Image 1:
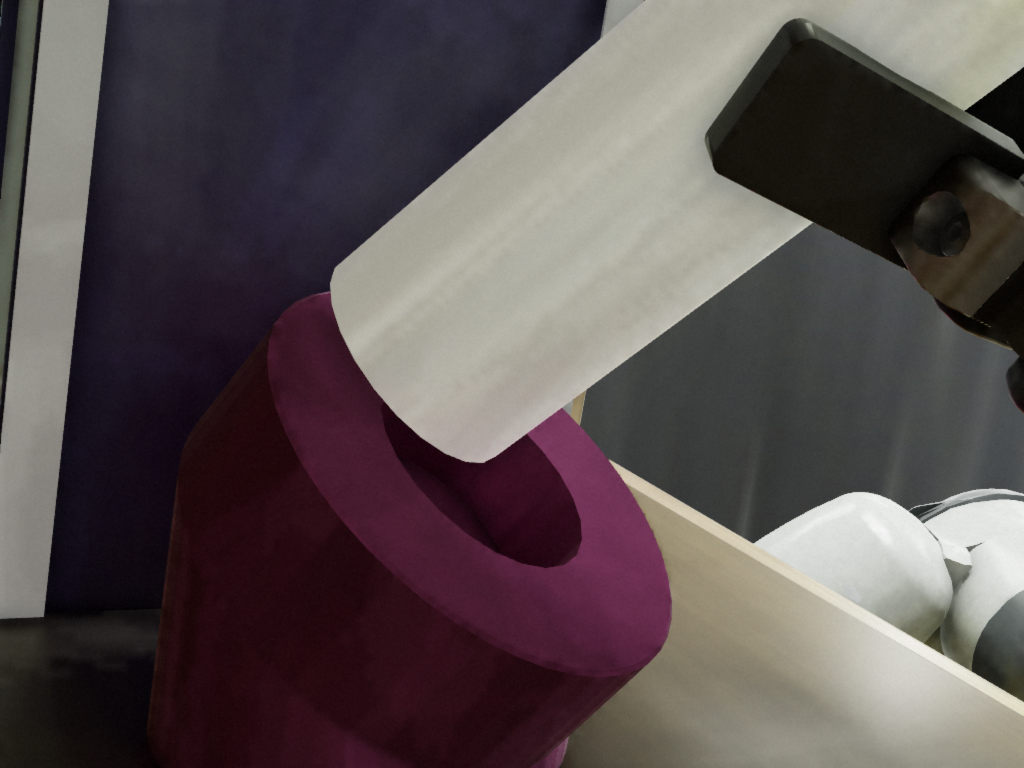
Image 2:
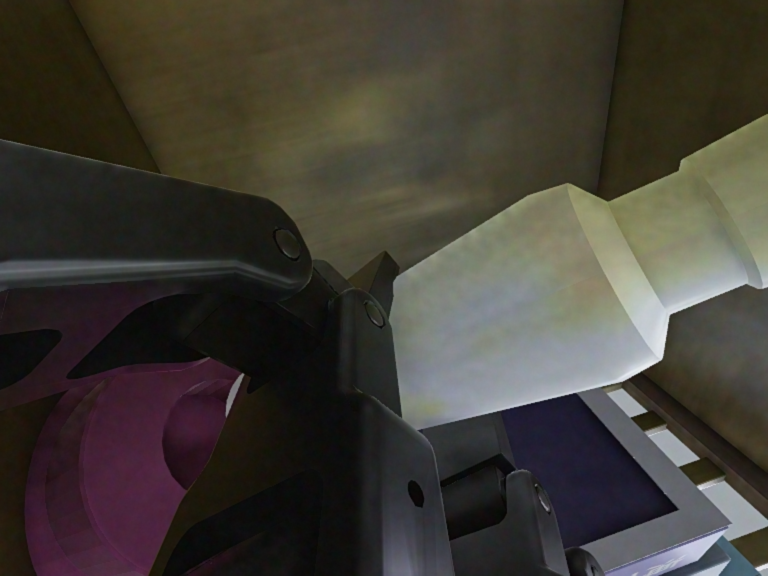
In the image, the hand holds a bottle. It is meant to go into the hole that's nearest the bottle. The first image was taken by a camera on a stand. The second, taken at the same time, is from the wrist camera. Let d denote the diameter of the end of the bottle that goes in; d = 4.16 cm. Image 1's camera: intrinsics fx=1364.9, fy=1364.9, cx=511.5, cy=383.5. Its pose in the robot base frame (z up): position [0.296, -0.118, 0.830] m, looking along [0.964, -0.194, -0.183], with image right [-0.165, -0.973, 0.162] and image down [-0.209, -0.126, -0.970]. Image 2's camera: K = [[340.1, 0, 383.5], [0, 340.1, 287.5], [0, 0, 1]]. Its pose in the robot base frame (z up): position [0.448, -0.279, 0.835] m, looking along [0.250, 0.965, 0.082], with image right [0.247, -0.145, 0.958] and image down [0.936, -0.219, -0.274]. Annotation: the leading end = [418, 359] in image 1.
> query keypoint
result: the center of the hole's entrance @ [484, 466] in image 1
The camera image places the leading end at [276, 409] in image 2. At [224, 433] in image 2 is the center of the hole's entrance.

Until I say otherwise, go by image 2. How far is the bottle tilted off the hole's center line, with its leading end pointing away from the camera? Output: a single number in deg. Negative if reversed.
+10
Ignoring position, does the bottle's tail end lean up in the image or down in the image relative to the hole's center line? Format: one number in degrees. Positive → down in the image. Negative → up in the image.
+2
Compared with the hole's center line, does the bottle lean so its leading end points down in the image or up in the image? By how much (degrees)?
Up, 2 degrees
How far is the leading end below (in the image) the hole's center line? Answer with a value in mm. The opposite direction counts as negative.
-0.1
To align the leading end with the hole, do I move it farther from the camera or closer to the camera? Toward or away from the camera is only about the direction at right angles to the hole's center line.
Closer
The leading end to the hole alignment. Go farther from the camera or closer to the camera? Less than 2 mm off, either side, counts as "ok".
Closer
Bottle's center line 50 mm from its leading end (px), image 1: [649, 175]
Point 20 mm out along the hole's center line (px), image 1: [558, 386]
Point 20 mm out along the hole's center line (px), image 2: [257, 418]
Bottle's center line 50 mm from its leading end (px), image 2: [352, 378]
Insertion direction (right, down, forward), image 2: [-0.77, 0.46, 0.44]
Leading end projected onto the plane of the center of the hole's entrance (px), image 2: [266, 413]
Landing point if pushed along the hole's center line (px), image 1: [396, 384]
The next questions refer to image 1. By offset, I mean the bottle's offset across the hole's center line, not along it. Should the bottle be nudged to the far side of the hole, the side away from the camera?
No
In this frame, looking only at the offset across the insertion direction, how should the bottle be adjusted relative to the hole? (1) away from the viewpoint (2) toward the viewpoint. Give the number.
2
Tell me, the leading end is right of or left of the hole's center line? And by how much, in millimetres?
Left, 20.3 mm
